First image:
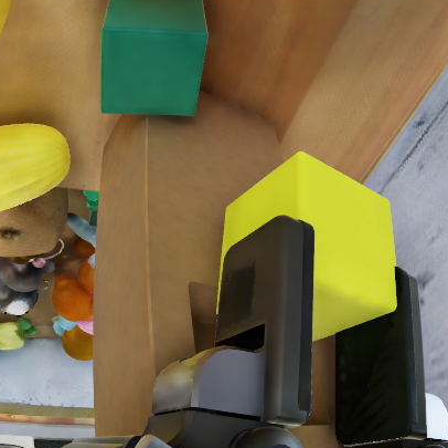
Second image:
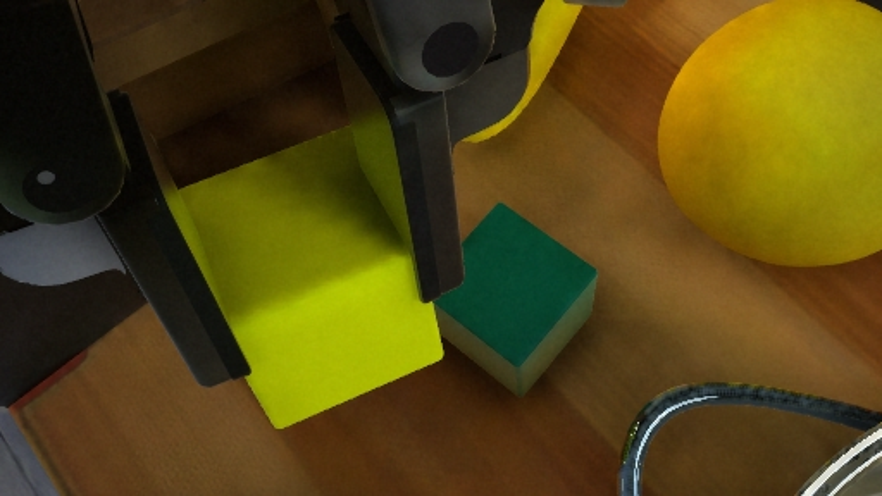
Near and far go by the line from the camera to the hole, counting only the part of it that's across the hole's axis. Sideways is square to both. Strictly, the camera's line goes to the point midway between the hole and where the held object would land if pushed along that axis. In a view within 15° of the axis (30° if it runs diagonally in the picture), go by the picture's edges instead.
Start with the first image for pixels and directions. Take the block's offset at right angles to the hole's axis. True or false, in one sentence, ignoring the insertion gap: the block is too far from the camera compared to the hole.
True, it is too far from the camera.

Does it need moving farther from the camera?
No.

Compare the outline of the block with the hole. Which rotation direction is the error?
Clockwise

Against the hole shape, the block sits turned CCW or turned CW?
CW

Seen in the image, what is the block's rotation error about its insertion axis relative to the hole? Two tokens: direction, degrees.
clockwise 5

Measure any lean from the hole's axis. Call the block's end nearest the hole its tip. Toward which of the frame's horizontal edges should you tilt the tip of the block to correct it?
Toward the bottom edge

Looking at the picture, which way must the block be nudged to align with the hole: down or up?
Down

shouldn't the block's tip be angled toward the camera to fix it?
yes

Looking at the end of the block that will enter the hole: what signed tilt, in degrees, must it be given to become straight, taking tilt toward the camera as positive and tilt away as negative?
8°
